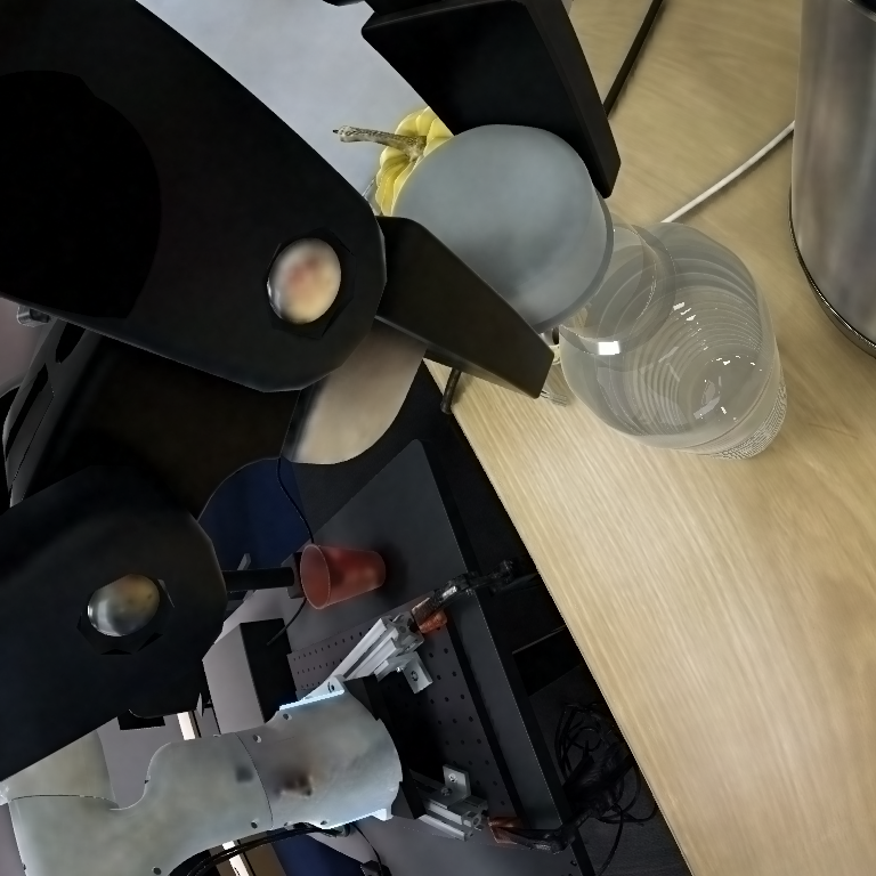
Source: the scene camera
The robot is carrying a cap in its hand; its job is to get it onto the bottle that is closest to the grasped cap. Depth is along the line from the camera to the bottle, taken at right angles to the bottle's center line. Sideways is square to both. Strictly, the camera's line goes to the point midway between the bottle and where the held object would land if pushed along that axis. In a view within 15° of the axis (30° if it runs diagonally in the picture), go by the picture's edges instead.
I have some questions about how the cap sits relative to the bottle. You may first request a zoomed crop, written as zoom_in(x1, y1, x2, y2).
zoom_in(280, 10, 720, 450)
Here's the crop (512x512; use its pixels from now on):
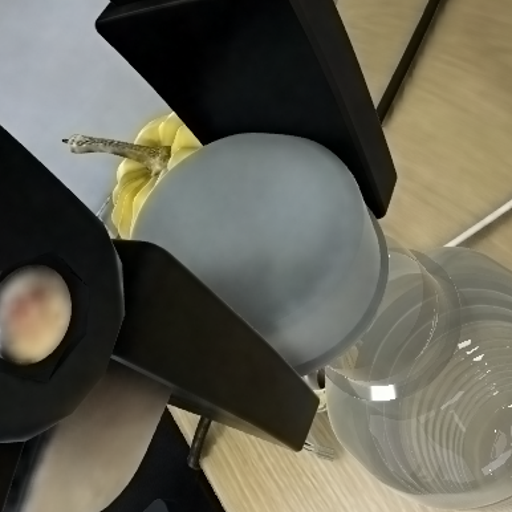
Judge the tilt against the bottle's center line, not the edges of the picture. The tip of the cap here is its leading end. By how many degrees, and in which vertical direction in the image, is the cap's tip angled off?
13° down
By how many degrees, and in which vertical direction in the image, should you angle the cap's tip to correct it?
13° up
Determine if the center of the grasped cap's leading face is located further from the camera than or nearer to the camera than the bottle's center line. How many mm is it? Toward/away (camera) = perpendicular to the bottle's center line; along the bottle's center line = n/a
6.3 mm nearer
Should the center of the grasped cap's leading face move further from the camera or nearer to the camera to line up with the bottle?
Further
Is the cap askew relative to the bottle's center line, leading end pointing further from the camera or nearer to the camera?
Further
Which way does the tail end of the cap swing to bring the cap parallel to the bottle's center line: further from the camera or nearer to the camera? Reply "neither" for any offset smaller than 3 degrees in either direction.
Further
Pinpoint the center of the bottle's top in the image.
(373, 313)
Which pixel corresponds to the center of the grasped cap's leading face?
(271, 271)
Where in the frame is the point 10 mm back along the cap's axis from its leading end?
(240, 231)
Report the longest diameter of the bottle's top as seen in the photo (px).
137
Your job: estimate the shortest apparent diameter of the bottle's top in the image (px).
118
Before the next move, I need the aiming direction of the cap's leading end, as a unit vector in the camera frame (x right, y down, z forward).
[0.47, 0.06, 0.88]
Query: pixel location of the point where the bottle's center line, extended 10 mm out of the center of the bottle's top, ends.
(345, 292)
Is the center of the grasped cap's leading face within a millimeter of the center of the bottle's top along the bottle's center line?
No
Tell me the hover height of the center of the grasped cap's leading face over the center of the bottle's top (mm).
32.4
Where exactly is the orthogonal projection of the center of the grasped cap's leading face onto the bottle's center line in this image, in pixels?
(258, 230)
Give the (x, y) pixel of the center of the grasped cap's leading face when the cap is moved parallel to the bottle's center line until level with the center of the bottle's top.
(384, 348)
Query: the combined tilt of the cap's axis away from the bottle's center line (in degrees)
19
